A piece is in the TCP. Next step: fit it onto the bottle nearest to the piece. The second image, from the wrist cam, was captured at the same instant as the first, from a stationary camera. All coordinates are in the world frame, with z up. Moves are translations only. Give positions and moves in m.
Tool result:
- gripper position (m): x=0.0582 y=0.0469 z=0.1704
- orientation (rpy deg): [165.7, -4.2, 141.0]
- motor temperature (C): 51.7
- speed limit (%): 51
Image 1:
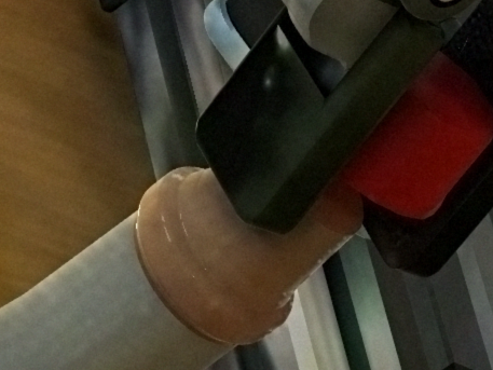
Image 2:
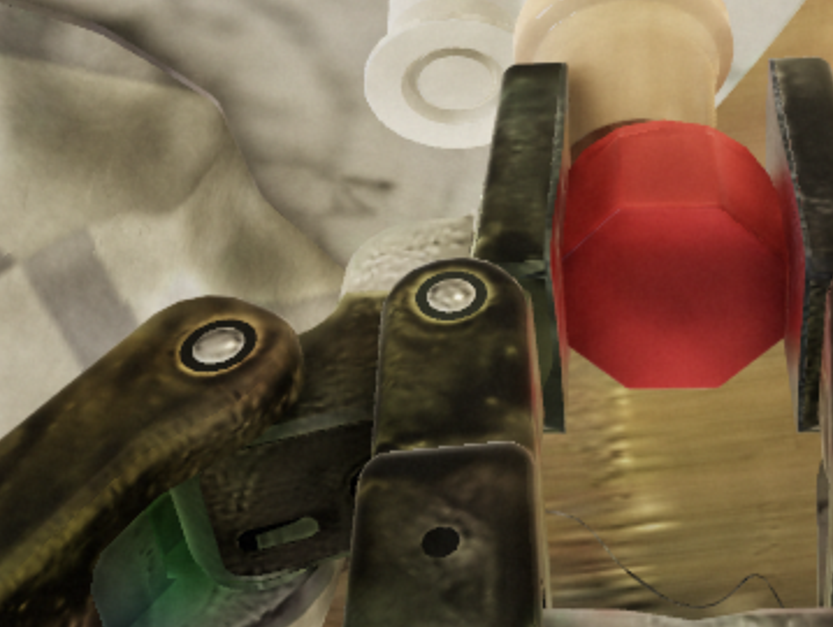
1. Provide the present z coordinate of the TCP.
0.1704
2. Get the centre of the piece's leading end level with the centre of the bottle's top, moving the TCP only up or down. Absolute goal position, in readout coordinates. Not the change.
x=0.0582 y=0.0469 z=0.1641
